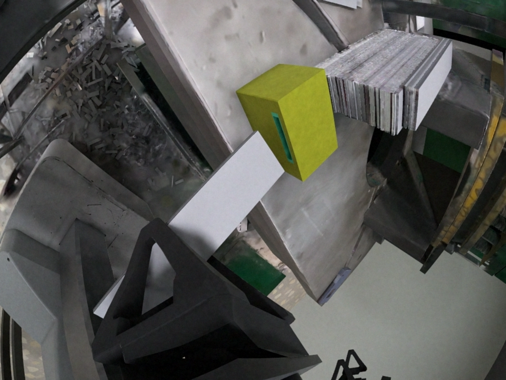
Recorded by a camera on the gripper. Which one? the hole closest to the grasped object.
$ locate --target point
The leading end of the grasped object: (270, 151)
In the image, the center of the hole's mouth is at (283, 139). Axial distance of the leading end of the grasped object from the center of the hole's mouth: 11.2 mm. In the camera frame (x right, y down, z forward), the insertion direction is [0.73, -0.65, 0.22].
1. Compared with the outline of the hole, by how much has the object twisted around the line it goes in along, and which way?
Anticlockwise, 15°.
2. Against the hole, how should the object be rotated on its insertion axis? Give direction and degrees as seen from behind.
Clockwise 15°
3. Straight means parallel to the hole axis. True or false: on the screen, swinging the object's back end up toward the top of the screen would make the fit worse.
False
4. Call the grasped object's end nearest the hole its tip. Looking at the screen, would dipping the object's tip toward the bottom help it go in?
Yes
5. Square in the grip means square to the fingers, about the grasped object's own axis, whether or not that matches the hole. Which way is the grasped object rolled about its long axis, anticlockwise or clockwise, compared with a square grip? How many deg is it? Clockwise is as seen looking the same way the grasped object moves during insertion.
13° anticlockwise
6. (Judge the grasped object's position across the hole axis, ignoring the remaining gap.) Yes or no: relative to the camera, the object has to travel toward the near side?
Yes
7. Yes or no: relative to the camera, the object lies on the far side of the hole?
Yes
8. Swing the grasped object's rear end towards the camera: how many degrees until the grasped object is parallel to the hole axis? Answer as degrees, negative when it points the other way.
-3
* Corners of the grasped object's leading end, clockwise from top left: (254, 130), (257, 130), (284, 171), (281, 170)
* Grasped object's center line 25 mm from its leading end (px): (245, 178)
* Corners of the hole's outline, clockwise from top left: (272, 115), (278, 117), (292, 160), (287, 158)
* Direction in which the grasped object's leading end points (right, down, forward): [0.64, -0.72, 0.26]
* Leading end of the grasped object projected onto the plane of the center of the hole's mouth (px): (281, 141)
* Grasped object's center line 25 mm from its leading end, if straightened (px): (242, 175)
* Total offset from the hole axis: 4.3 mm
